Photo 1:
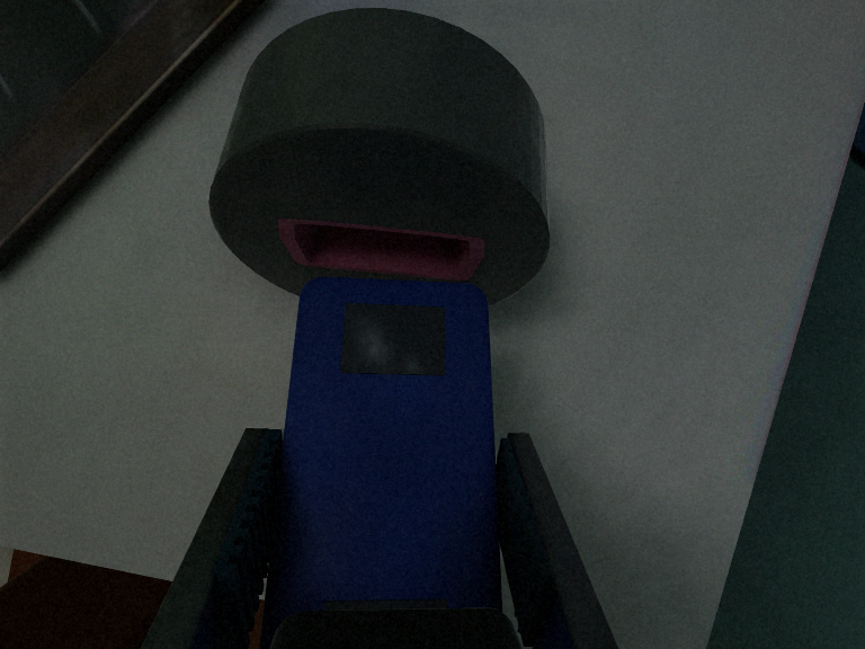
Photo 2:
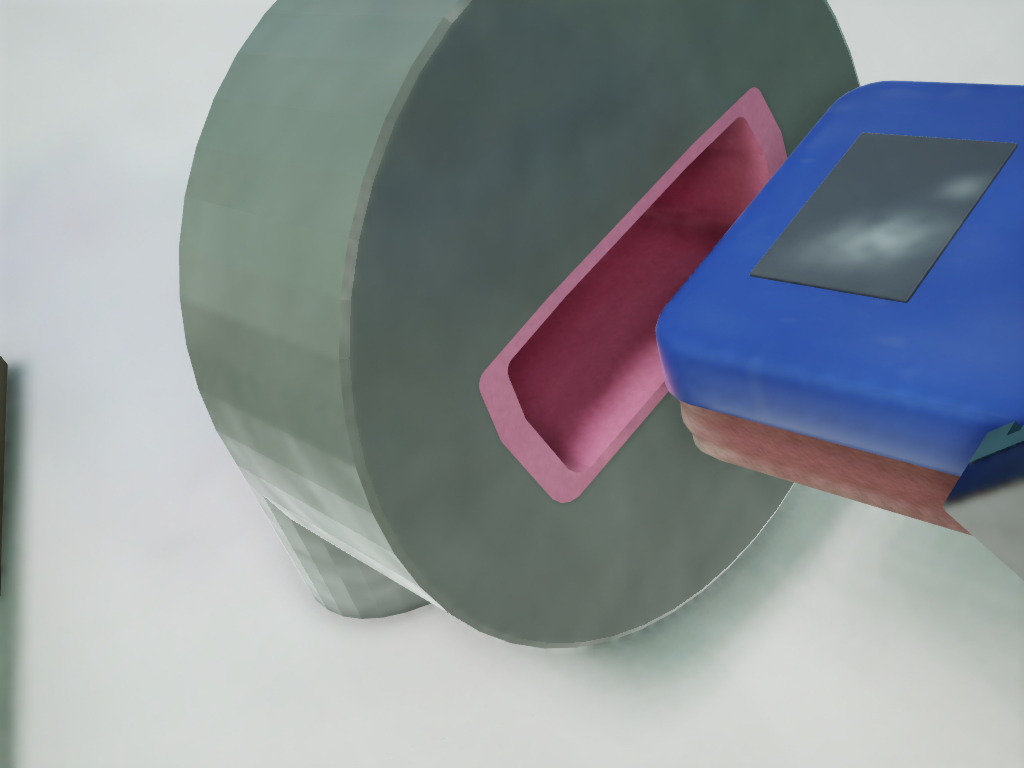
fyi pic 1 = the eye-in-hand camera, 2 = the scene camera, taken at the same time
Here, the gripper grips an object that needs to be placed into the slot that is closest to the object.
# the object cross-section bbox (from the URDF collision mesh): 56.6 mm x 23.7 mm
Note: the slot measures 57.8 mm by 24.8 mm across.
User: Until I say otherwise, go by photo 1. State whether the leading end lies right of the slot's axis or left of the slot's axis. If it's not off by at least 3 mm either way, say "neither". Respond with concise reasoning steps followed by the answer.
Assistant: Leading end at (395, 291), slot at (382, 252)
Gap along the axis ≈ 16.7 mm
Pushed straight in, it lands at (400, 246)
Its miss has a component of 16.7 px right
Scale that way ≈ 3.03 px/mm
Offset = 16.7 / 3.03 = 5.5 mm
=> right

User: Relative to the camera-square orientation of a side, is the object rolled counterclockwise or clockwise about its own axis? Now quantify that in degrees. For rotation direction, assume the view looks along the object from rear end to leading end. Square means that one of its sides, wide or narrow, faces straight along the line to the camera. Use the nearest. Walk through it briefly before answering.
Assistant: Across its leading end, its midline runs from (313, 287) to (474, 294)
Square to the camera, that would run from (313, 288) to (474, 294)
So it's rolled about 1° clockwise
=> clockwise, 1 deg

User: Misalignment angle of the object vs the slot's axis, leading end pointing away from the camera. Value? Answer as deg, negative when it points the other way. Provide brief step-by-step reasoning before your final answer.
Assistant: If it were straight, the object would be seen about 63° from end-on
It's seen about 64° from end-on
Its rear end leans 64 - 63 = 1° away from the camera, so its leading end points towards the camera
=> -1

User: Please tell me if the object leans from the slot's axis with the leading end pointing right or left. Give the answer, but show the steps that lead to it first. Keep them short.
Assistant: Leading end at (395, 291)
50 mm back along its center line: (390, 455)
If it were straight, that would be at (377, 454)
The difference has a component of 12.5 px right
At about 3.66 px/mm, that's 12.5 / 3.66 = 3.4 mm
Its rear end leans asin(3.4 / 50) = 4° that way, so its leading end points left
=> left

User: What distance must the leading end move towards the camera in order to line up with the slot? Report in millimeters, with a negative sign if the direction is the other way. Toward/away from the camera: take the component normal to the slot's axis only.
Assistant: -5.1

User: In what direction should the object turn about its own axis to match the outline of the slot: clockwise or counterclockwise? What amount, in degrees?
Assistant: counterclockwise, 1 deg
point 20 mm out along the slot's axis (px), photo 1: (376, 305)
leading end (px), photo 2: (764, 262)
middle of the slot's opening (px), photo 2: (659, 294)
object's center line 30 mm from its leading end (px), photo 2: (978, 296)
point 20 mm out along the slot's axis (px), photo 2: (770, 320)
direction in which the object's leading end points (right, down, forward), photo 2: [-0.70, -0.20, 0.68]
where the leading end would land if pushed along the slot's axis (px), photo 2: (671, 243)
